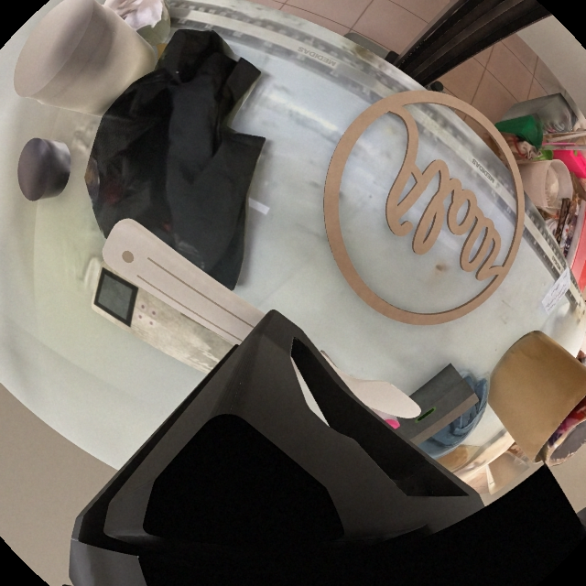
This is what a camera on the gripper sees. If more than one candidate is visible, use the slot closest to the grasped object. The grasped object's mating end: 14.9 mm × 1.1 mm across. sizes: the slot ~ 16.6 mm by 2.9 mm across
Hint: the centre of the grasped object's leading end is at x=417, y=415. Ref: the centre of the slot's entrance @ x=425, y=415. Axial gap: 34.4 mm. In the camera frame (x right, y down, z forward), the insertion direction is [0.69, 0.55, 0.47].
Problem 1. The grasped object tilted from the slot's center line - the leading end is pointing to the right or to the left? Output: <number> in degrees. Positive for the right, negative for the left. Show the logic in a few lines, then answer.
Leading end at x=417, y=415
50 mm back along its center line: x=385, y=399
If it were straight, that would be at x=385, y=396
The difference has a component of 0.8 px to the left
At about 1.73 px/mm, that's 0.8 / 1.73 = 0.5 mm
Its rear end leans asin(0.5 / 50) = 1° that way, so its leading end points to the right
=> 1
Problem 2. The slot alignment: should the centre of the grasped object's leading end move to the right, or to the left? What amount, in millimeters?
left, 2.8 mm
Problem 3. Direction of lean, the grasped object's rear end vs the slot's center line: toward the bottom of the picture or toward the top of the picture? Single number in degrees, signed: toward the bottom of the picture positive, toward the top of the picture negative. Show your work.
Leading end at x=417, y=415
50 mm back along its center line: x=385, y=399
If it were straight, that would be at x=385, y=396
The difference has a component of 2.1 px toward the bottom of the picture
At about 1.63 px/mm, that's 2.1 / 1.63 = 1.3 mm
Its rear end leans asin(1.3 / 50) = 1° that way, so its leading end points toward the top of the picture
=> 1
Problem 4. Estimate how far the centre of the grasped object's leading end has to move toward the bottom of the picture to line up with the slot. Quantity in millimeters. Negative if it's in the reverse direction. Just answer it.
-9.2
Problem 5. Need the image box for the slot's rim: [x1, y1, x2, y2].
[416, 408, 434, 421]
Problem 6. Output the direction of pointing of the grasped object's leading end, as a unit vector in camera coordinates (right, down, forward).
[0.70, 0.53, 0.49]
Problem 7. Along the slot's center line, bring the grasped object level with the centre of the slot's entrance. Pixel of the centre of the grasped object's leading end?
x=431, y=423
